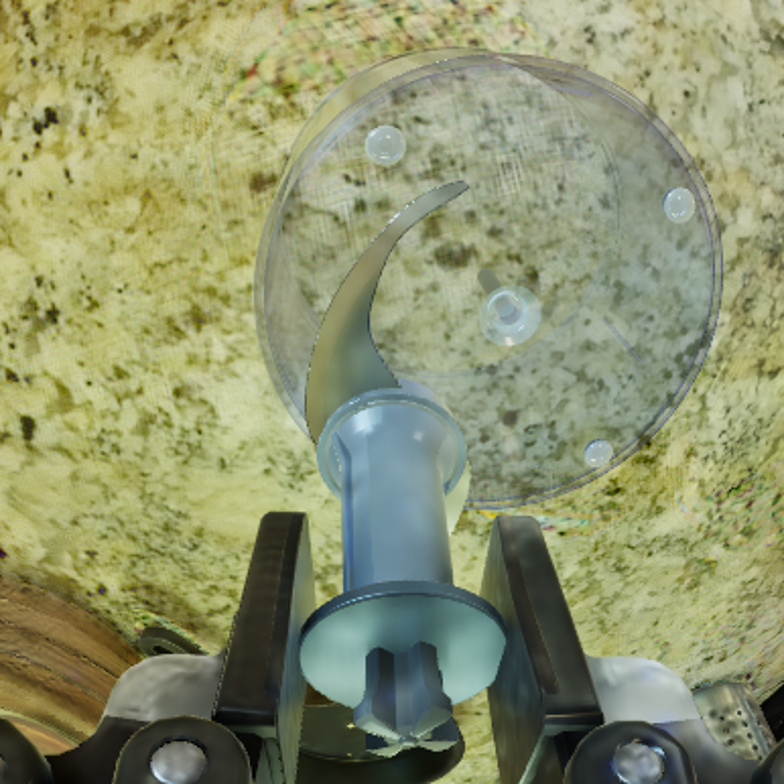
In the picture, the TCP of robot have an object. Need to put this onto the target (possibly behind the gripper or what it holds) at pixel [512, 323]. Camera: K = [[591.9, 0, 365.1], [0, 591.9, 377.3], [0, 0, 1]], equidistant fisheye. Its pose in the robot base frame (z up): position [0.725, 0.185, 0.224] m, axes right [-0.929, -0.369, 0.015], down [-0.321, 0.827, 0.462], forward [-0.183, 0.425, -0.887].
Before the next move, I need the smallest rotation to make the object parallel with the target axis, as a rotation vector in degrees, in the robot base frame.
[-1, -2, 0]
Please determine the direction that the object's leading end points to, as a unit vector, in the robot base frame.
[-0.03, 0.02, -1.00]
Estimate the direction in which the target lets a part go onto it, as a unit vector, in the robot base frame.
[0.00, 0.00, -1.00]
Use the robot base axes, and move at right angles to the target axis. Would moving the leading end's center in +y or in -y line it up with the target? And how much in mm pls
26 mm -y
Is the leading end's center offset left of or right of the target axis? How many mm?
32 mm left
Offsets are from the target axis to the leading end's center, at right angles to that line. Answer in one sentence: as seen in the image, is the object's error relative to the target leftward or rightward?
Its error is leftward.
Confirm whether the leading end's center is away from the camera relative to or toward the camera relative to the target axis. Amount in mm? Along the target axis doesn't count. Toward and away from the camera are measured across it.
6 mm away
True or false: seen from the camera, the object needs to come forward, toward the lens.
True
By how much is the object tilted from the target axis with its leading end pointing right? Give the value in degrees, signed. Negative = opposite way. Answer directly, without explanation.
1
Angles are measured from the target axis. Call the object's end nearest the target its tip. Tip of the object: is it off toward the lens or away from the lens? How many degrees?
Away from the lens, 2°
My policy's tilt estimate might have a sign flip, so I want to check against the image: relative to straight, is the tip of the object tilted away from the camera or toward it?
The tip is tilted away from the camera.
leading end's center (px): (390, 433)
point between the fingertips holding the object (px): (402, 562)
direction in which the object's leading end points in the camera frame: [0.01, -0.44, 0.90]
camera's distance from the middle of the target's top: 13.5 cm
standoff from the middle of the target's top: 19 mm
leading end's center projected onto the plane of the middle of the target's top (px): (386, 388)
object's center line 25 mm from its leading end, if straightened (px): (398, 513)
